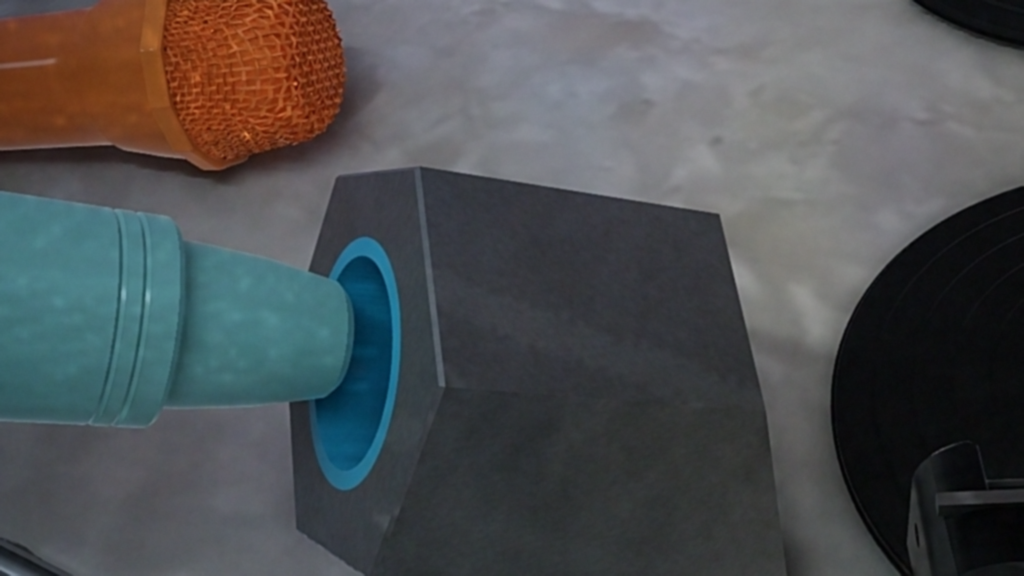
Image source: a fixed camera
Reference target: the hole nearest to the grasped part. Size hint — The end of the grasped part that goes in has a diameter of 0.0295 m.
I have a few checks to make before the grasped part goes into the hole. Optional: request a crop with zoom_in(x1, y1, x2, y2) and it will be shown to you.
zoom_in(0, 36, 540, 576)
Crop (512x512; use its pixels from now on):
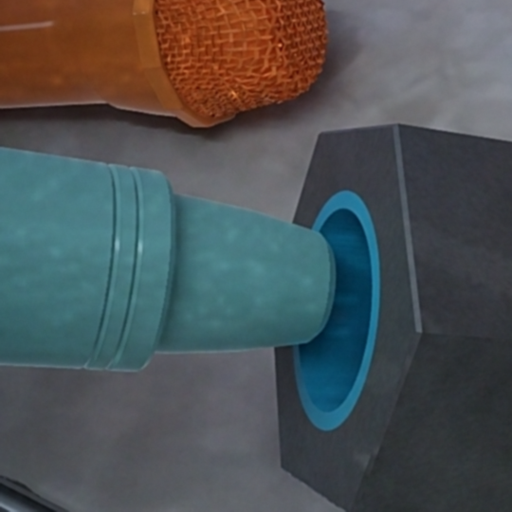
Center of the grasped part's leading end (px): [319, 288]
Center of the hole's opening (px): [332, 309]
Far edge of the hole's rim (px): [299, 306]
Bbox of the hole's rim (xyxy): [298, 208, 372, 411]
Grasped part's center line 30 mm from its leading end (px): [122, 268]
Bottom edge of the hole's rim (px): [323, 412]
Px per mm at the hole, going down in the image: 6.5
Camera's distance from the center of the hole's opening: 19.4 cm
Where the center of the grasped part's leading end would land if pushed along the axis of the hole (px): [329, 289]
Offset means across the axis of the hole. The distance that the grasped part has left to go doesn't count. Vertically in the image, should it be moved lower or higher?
Lower
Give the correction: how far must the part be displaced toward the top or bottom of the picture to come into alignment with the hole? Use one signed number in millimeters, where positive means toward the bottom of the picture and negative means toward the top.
+3.1 mm
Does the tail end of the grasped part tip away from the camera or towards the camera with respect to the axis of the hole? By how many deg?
Away, 0.1 degrees
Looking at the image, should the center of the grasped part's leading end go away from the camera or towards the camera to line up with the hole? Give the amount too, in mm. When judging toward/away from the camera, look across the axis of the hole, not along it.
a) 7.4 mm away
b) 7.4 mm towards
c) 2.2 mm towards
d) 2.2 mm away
c
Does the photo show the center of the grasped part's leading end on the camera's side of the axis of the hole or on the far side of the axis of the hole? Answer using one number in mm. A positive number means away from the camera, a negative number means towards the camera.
2.2
